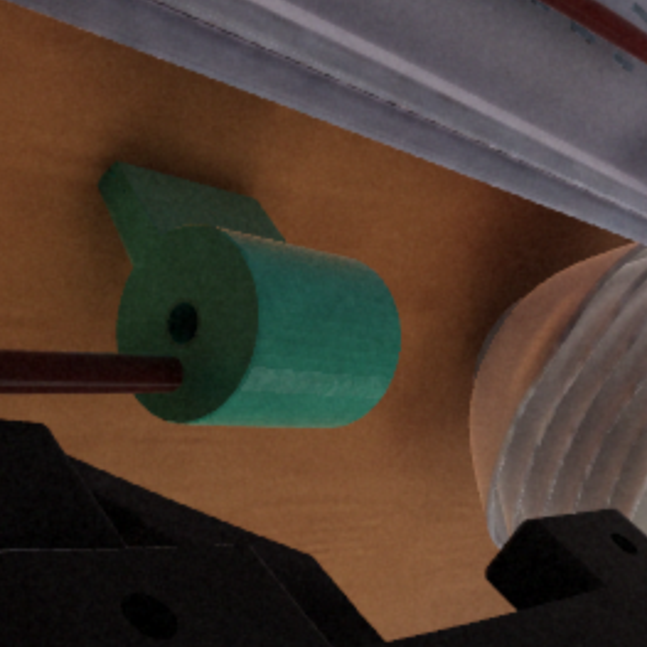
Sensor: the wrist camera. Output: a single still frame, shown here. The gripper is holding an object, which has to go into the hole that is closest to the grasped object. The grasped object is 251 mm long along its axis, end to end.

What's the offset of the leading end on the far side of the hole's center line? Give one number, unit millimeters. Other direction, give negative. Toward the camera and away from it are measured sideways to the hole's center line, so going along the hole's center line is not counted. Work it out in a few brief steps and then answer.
Leading end at (169, 373), hole at (182, 323)
Gap along the axis ≈ 4.3 mm
Pushed straight in, it lands at (186, 375)
Its miss has a component of 9.7 px nearer to the camera
Scale that way ≈ 4.1 px/mm
Offset = 9.7 / 4.1 = 2.4 mm
So: -2.4

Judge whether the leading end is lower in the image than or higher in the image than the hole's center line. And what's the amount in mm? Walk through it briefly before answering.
Leading end at (169, 373), hole at (182, 323)
Gap along the axis ≈ 4.3 mm
Pushed straight in, it lands at (186, 375)
Its miss has a component of 51.3 px toward the bottom of the picture
Scale that way ≈ 5.74 px/mm
Offset = 51.3 / 5.74 = 8.9 mm
So: lower, 8.9 mm

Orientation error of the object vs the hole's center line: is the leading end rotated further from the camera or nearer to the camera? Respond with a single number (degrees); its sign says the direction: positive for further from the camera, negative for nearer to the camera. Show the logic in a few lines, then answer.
If it were straight, the object would be seen about 46° from end-on
It's seen about 41° from end-on
Its tail end leans 46 - 41 = 5° nearer to the camera, so its leading end points further from the camera
So: 5

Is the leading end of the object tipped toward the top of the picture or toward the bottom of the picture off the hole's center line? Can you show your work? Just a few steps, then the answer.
Leading end at (169, 373)
30 mm back along its center line: (36, 372)
If it were straight, that would be at (28, 359)
The difference has a component of 11.1 px toward the bottom of the picture
At about 6.61 px/mm, that's 11.1 / 6.61 = 1.7 mm
Its tail end leans asin(1.7 / 30) = 3° that way, so its leading end points toward the top of the picture
So: up

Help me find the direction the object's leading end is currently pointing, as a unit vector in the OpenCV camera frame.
[0.61, 0.17, 0.77]

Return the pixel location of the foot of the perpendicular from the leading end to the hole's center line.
(165, 320)
